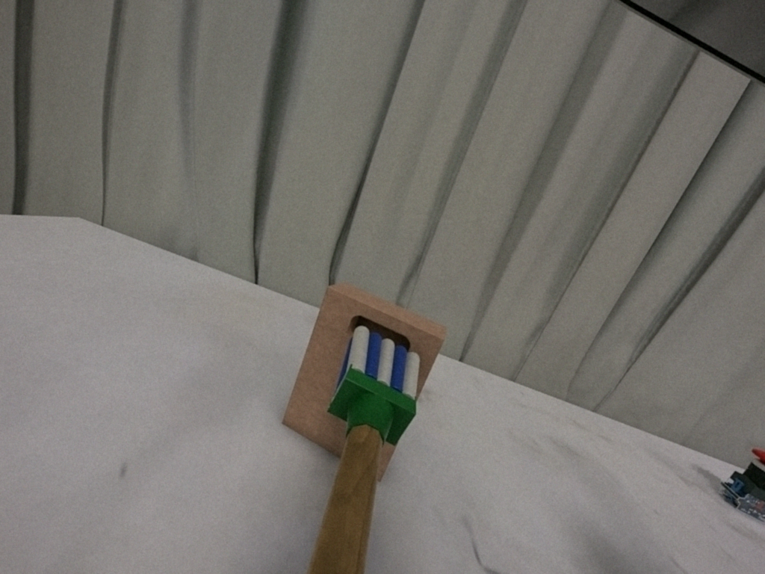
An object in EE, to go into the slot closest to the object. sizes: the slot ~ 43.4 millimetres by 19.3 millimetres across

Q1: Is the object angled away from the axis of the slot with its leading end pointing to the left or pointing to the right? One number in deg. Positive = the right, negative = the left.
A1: -9

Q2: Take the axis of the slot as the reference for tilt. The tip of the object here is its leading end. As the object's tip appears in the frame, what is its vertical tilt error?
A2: Tip tilted up

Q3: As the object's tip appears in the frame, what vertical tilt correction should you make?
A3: Tip tilted down

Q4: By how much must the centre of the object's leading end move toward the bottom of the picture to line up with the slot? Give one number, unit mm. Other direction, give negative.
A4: -0.3

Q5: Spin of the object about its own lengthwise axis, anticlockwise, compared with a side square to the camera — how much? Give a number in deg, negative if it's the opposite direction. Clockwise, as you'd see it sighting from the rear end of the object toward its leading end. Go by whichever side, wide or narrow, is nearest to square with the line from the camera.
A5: -16

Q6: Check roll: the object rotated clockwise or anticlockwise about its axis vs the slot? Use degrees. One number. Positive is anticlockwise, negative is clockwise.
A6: -7

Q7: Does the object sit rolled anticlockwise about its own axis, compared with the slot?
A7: No

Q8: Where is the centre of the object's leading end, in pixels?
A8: (384,349)

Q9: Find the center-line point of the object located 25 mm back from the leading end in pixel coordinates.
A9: (379,373)

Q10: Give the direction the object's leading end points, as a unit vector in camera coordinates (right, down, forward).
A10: [0.11, -0.27, 0.96]

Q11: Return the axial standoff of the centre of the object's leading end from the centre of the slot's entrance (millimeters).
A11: 19.5

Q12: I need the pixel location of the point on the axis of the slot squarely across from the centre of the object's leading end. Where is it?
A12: (368,347)

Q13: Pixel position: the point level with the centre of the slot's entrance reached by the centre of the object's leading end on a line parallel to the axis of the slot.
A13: (392,340)
